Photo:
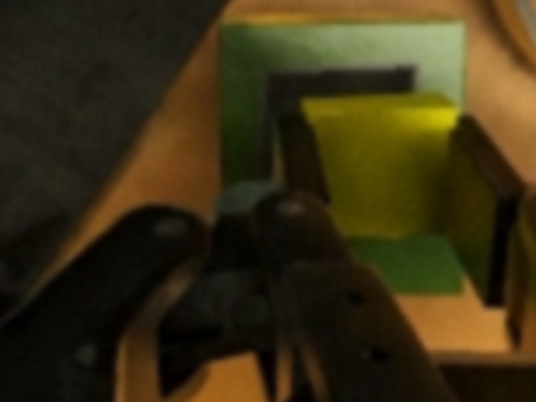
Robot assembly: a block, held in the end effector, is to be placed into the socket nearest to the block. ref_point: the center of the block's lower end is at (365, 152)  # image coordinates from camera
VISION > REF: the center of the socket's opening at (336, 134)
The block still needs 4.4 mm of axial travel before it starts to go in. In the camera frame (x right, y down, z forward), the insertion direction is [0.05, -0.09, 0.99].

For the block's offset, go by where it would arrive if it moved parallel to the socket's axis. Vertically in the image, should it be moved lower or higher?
Higher

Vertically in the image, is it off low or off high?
Low

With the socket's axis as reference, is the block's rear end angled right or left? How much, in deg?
right, 2.2°
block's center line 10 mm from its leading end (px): (373, 167)
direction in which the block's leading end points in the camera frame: [0.02, -0.16, 0.99]
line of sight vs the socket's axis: 13.2°
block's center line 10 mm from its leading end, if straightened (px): (371, 163)
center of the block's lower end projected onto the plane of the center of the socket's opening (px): (362, 147)
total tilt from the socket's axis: 4.8°
